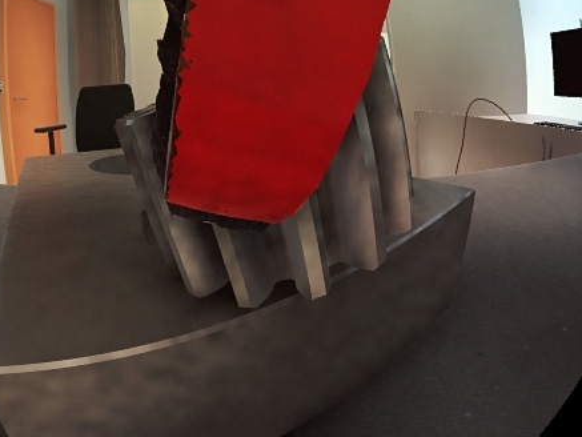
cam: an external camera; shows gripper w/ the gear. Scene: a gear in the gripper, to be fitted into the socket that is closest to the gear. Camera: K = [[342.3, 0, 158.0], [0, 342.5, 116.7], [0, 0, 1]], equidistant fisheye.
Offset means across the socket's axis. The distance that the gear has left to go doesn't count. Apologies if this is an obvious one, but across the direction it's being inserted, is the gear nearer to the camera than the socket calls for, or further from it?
nearer

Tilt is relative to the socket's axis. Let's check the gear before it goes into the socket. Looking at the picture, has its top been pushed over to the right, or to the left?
Left

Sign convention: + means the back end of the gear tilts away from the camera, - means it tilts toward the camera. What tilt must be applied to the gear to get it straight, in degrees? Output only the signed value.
+6

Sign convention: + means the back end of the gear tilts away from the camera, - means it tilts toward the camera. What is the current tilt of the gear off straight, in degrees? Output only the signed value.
-6

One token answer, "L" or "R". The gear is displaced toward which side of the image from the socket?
R
